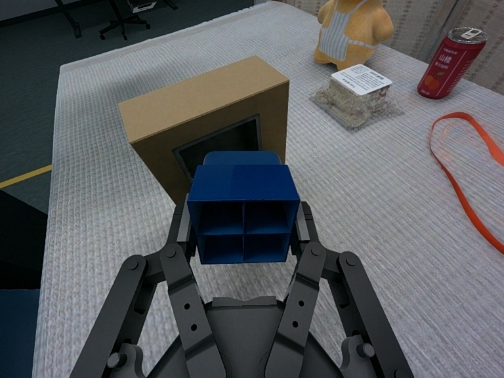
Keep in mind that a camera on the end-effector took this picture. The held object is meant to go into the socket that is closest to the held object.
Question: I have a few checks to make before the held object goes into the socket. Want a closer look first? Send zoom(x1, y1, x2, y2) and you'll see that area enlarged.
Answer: zoom(130, 60, 320, 250)
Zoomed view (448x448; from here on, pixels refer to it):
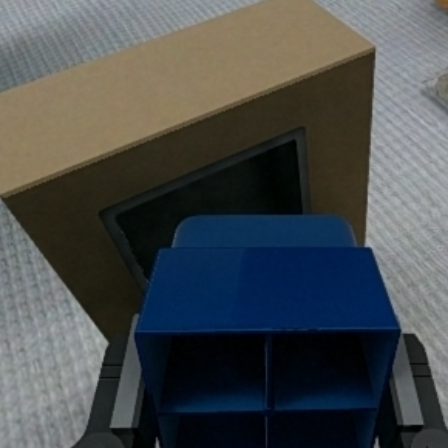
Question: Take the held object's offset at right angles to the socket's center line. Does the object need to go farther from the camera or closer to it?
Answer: Closer to the camera, by 9.9 mm.
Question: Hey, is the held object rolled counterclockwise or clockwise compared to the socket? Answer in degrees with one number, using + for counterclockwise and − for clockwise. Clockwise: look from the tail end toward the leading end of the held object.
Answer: -11
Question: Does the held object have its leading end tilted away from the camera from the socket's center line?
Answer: Yes
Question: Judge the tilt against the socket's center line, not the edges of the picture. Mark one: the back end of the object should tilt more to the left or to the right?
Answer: right
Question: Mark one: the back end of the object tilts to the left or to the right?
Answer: left
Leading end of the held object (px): x=265, y=287
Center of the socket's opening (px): x=227, y=243
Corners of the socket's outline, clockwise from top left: x=112, y=215, x=296, y=137, x=307, y=262, x=171, y=328
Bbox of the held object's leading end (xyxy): [172, 214, 355, 348]
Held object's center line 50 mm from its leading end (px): x=267, y=392
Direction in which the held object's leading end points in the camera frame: [-0.05, -0.63, 0.78]
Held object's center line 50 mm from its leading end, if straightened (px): x=338, y=396
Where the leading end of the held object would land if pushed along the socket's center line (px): x=242, y=254
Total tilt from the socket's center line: 29°
